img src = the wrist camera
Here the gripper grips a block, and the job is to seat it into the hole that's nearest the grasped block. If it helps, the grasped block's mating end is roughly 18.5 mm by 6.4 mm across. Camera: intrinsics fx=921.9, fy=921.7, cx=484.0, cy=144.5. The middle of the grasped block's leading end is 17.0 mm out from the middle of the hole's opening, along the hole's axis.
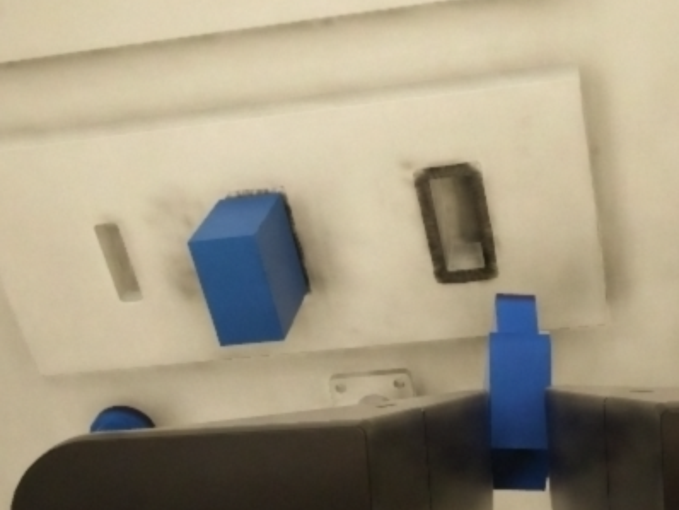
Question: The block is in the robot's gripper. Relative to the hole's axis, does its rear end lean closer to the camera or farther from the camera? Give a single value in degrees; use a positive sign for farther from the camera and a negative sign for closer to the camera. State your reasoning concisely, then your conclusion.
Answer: If it were straight, the block would be seen about 35° from end-on
It's seen about 46° from end-on
Its rear end leans 46 - 35 = 11° farther from the camera, so its leading end points closer to the camera
Answer: 11
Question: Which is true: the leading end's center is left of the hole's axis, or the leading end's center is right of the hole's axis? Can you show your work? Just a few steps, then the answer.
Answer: Leading end at (510, 334), hole at (457, 225)
Gap along the axis ≈ 17.0 mm
Pushed straight in, it lands at (514, 280)
Its miss has a component of 64.4 px right
Scale that way ≈ 5.47 px/mm
Offset = 64.4 / 5.47 = 11.8 mm
Answer: right
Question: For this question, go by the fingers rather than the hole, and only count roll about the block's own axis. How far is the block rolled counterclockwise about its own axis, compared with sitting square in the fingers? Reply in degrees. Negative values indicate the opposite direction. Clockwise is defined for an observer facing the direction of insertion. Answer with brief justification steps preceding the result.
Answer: Across its leading end, its midline runs from (491, 333) to (529, 334)
Square in the fingers, that would run from (491, 335) to (529, 332)
So it's rolled about 8° clockwise
Answer: -8
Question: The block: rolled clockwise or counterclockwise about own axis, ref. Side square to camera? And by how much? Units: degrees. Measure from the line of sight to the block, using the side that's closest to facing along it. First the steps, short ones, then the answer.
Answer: Across its leading end, its midline runs from (491, 333) to (529, 334)
Square to the camera, that would run from (491, 335) to (529, 332)
So it's rolled about 8° clockwise
Answer: 8° clockwise
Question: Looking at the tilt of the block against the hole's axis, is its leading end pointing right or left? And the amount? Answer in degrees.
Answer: 7° left
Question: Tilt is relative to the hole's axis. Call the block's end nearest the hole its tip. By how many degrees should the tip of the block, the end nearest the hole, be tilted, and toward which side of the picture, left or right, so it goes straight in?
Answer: 7° to the right
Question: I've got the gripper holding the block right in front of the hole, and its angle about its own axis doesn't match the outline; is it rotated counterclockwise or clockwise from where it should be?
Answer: It's rotated 14° clockwise from where it should be.
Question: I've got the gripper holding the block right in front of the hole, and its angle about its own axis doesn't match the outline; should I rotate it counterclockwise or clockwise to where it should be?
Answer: Rotate it 14° counterclockwise.
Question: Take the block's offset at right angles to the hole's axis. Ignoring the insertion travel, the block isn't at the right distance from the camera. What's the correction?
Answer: Bring it closer to the camera.
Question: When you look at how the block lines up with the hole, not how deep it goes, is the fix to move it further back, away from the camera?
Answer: No
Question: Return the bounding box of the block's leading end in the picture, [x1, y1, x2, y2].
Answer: [486, 293, 535, 372]
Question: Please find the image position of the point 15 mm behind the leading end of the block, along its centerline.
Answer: (514, 405)
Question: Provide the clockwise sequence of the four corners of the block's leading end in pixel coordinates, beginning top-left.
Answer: (495, 293), (535, 294), (523, 372), (486, 370)
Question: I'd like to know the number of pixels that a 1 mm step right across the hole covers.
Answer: 5.5
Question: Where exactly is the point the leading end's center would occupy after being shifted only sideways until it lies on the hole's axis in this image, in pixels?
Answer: (446, 274)
